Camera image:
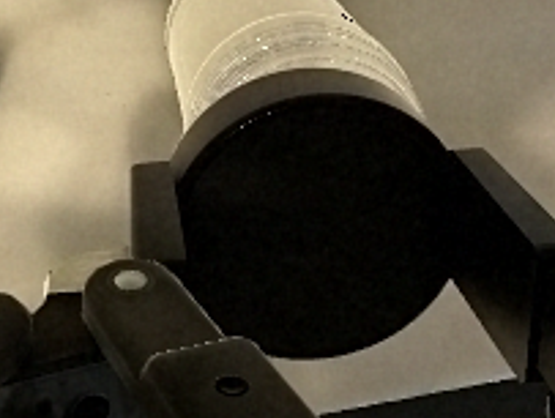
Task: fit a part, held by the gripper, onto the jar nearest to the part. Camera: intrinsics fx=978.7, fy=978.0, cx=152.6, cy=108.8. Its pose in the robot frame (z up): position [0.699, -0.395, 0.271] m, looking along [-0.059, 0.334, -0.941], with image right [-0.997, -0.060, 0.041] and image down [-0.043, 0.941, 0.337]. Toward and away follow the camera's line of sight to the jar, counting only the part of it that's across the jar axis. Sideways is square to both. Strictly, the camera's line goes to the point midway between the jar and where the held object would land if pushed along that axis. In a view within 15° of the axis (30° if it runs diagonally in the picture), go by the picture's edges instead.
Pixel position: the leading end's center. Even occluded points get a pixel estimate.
(303, 200)

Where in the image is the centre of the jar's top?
(319, 167)

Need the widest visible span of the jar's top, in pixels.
227 px

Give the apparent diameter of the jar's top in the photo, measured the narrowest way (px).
203 px

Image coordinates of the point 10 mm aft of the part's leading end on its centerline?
(314, 228)

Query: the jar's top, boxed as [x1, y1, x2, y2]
[205, 59, 431, 267]

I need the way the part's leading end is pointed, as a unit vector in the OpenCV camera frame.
[-0.05, -0.38, 0.92]

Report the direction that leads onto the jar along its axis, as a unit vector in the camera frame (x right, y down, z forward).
[-0.04, -0.34, 0.94]

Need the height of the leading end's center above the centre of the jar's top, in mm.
15.0 mm

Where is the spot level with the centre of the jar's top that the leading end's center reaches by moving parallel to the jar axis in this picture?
(288, 166)

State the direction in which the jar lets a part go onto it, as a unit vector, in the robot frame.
[0.00, 0.00, -1.00]

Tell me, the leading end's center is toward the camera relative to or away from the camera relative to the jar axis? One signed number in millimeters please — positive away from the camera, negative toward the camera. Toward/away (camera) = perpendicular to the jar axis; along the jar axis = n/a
-2.8

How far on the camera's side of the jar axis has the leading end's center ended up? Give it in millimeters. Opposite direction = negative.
2.8

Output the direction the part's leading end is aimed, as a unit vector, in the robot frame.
[0.01, -0.05, -1.00]

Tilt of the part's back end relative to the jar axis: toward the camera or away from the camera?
Away

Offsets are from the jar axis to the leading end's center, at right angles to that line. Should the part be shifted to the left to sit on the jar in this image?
No

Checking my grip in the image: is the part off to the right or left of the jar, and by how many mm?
Left, 5.1 mm
